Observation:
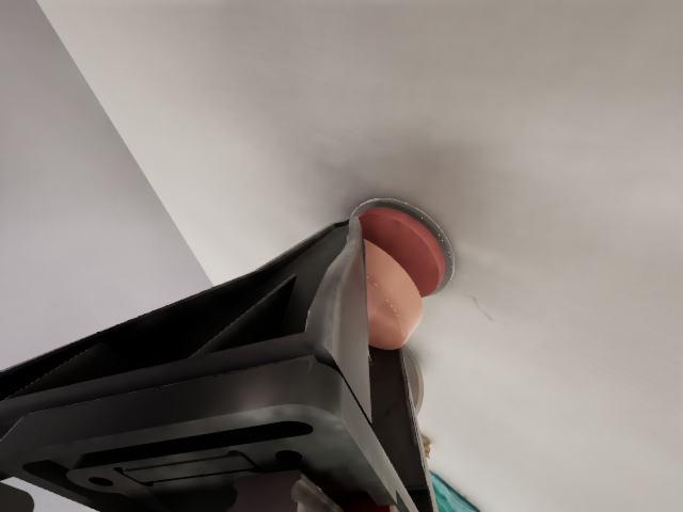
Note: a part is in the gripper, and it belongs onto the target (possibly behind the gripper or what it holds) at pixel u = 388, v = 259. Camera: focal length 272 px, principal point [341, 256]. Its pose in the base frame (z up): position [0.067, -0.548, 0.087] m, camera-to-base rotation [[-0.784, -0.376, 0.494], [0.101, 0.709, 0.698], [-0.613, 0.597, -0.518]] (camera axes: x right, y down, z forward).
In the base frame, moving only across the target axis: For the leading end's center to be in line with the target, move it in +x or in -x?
-x

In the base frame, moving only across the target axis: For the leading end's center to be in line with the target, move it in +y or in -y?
-y

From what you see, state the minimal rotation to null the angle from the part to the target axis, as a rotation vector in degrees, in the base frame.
[0, -1, 0]

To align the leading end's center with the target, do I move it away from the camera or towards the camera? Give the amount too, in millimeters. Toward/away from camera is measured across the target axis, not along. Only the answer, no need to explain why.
towards, 7 mm

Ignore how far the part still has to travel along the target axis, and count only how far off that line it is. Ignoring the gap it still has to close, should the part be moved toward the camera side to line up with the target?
Yes

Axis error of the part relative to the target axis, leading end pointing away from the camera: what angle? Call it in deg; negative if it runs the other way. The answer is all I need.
-0.7

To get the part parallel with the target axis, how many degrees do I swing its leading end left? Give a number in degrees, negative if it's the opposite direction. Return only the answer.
+0.6

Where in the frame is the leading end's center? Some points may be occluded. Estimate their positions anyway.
[366, 284]

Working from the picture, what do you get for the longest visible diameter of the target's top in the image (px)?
108 px

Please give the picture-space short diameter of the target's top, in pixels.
66 px

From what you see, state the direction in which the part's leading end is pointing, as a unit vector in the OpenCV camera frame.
[0.62, -0.60, 0.51]

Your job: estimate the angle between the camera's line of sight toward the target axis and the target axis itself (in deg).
52.7°

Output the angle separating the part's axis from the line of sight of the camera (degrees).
60.3°

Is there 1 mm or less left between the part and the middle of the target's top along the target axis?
no

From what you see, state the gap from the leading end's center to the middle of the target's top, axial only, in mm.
13 mm

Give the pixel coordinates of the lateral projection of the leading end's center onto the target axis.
[372, 278]

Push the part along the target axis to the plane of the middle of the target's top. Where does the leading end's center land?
[382, 266]

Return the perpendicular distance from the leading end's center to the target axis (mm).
7 mm
